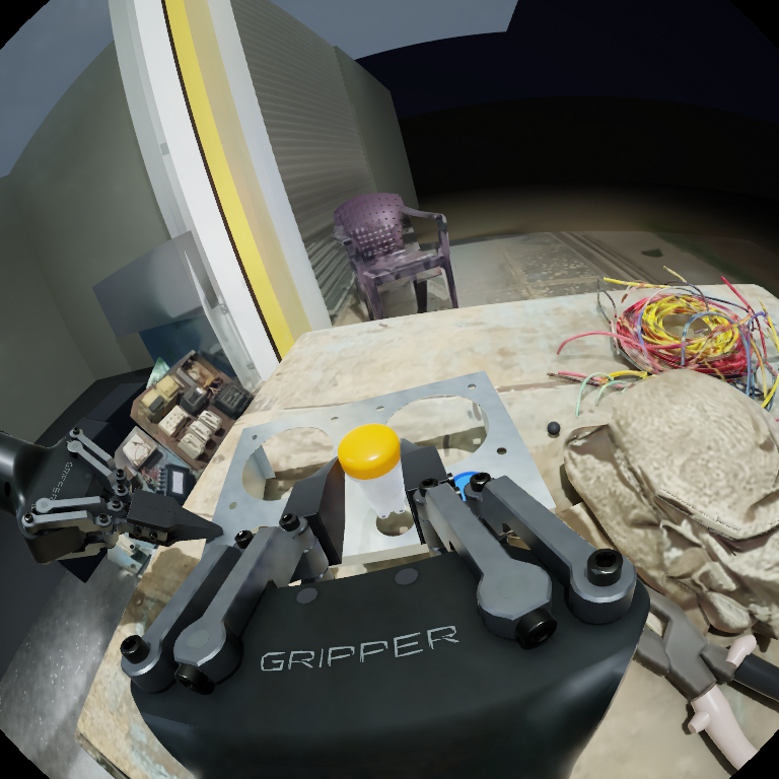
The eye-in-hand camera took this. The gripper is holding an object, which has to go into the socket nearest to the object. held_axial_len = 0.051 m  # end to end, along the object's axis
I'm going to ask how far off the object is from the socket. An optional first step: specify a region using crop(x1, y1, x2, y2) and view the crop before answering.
crop(330, 400, 460, 530)
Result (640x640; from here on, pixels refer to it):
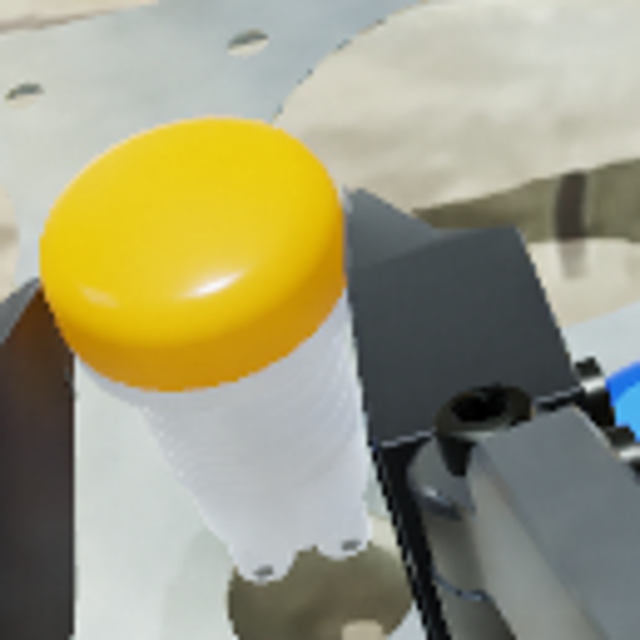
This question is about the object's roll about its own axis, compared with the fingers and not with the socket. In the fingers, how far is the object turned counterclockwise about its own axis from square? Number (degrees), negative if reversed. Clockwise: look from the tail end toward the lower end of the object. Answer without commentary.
4
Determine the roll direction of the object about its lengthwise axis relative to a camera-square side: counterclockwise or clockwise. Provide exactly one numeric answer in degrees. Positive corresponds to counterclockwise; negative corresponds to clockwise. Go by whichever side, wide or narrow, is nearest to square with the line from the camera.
-4
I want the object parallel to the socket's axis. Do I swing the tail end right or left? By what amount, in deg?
1° left
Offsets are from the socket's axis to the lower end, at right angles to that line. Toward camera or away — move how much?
1.6 mm toward the camera.
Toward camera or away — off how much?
1.6 mm away from the camera.
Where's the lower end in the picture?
(301, 532)
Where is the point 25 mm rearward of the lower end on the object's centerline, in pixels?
(244, 385)
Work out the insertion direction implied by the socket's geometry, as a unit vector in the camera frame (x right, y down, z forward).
[0.23, 0.80, 0.55]
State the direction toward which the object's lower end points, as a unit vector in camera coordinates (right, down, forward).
[0.22, 0.79, 0.57]
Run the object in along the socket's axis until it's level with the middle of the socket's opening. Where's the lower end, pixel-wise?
(318, 574)
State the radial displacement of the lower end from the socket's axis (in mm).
1.6
